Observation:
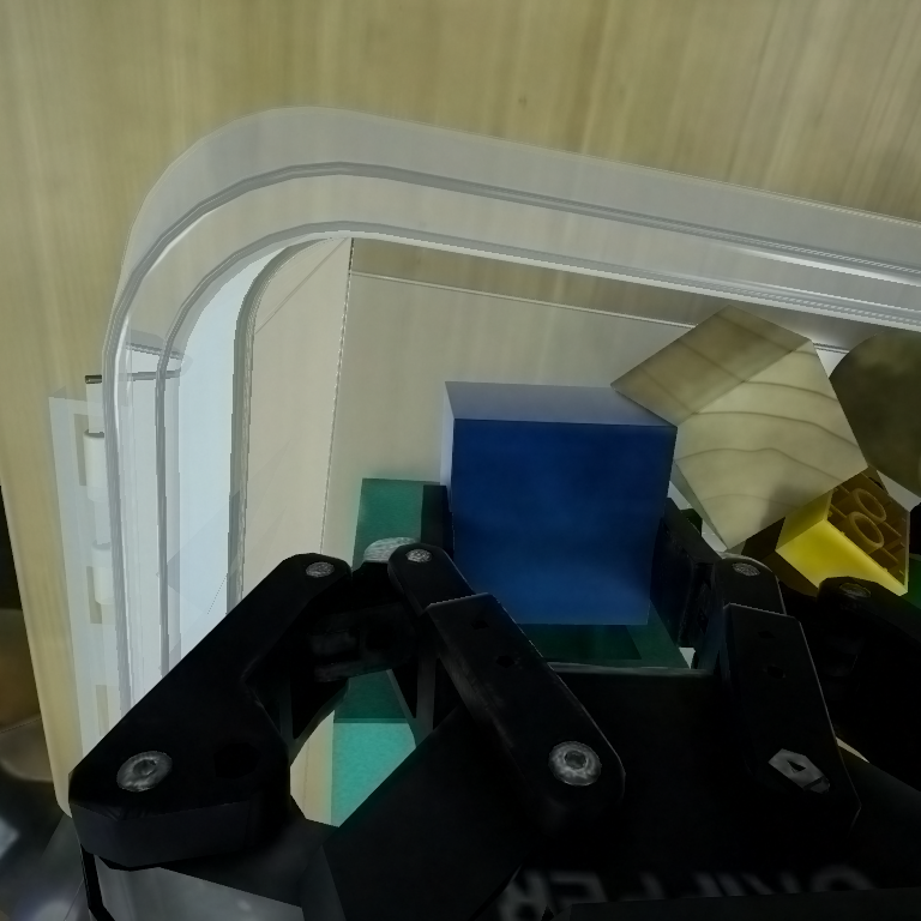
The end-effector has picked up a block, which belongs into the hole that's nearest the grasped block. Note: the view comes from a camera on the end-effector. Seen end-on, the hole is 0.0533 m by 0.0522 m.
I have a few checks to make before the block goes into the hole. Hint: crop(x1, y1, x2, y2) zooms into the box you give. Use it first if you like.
crop(240, 330, 640, 730)
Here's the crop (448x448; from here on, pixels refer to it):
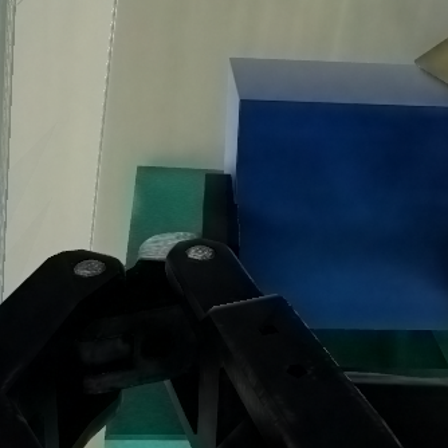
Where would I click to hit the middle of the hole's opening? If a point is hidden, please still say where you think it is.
(318, 296)
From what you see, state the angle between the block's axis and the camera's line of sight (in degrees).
63
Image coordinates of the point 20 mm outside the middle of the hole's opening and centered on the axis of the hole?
(330, 231)
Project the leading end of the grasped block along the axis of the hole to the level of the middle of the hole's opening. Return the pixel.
(320, 297)
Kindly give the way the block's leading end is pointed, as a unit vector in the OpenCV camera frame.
[-0.05, 0.96, 0.29]
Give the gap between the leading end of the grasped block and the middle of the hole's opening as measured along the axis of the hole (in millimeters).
7
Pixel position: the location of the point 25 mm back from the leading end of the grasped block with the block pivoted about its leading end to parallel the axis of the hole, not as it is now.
(339, 192)
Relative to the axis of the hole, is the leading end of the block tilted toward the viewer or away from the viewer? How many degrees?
7° toward
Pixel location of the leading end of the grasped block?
(324, 277)
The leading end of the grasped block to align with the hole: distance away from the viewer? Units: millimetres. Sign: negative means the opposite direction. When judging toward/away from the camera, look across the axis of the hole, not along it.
0
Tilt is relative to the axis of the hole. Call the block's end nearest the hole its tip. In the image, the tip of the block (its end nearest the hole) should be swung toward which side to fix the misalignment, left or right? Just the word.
left
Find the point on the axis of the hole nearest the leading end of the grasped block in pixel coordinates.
(322, 276)
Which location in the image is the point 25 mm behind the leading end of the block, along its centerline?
(332, 186)
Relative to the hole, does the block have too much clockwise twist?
Yes.
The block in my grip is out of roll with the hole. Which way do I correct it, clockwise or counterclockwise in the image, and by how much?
Counterclockwise, by 2°.
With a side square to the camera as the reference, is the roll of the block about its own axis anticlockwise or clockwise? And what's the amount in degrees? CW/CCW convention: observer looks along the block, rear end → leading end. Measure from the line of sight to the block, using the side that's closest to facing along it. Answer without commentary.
12° anticlockwise
